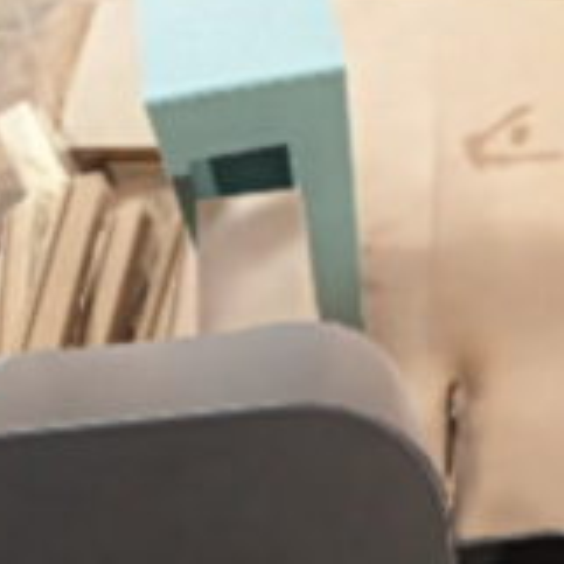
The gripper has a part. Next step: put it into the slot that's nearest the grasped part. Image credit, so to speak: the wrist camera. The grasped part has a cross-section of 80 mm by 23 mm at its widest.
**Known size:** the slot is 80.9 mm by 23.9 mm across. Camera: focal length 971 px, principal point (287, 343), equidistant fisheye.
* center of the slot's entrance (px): (259, 243)
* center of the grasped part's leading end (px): (270, 304)
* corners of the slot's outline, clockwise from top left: (187, 161), (288, 143), (314, 307), (237, 320)
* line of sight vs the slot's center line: 57°
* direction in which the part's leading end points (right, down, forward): [-0.06, -0.81, 0.58]
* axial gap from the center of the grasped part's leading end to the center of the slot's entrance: 22 mm
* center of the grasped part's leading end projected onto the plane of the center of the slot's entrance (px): (259, 232)
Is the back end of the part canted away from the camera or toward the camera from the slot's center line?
toward
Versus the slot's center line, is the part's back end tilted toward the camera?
yes
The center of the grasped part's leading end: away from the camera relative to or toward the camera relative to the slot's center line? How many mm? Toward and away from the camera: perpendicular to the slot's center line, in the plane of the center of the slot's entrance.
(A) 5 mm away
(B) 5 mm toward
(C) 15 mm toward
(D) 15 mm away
B
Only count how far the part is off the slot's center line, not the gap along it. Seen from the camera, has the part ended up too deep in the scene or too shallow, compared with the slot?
Too shallow
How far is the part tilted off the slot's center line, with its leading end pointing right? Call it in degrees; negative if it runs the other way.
4
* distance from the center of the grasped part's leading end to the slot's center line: 5 mm
